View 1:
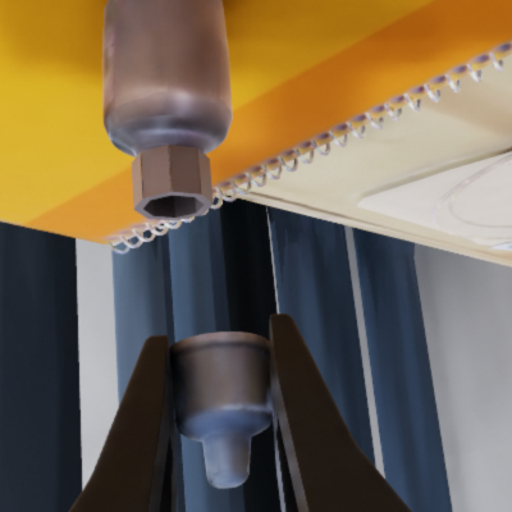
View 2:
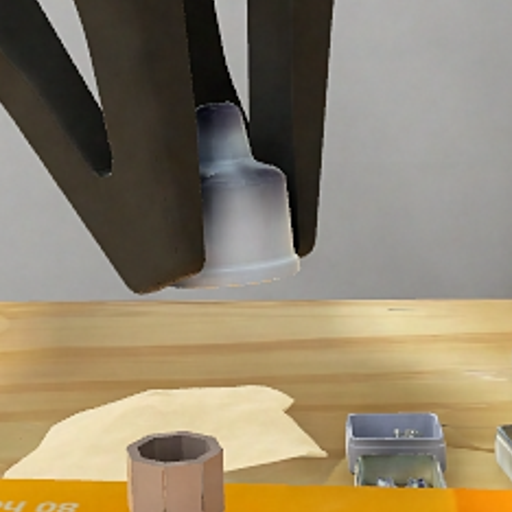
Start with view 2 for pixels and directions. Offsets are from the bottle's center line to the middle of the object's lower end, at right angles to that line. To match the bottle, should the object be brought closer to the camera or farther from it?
Farther

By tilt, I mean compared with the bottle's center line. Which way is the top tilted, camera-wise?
Away from the camera.

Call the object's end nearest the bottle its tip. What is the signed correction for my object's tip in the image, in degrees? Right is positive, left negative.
-5°

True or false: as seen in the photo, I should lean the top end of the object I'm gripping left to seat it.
False

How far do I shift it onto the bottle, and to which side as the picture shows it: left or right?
8.3 mm to the left

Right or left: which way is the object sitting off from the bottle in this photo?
right
